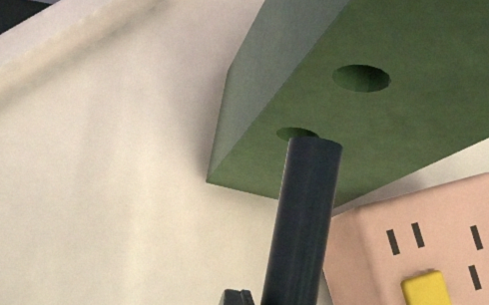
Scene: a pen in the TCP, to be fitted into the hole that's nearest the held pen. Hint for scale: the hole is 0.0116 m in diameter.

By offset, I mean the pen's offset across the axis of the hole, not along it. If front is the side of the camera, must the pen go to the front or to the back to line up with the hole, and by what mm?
To the back, 7 mm.
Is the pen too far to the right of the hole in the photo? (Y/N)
N
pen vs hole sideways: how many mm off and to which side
6 mm, left
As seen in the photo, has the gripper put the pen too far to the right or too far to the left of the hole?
It has put it too far to the left.
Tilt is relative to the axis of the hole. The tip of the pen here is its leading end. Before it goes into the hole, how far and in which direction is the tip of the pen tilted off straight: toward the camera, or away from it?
6.6° toward the camera
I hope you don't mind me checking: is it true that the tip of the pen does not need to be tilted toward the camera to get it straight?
Yes
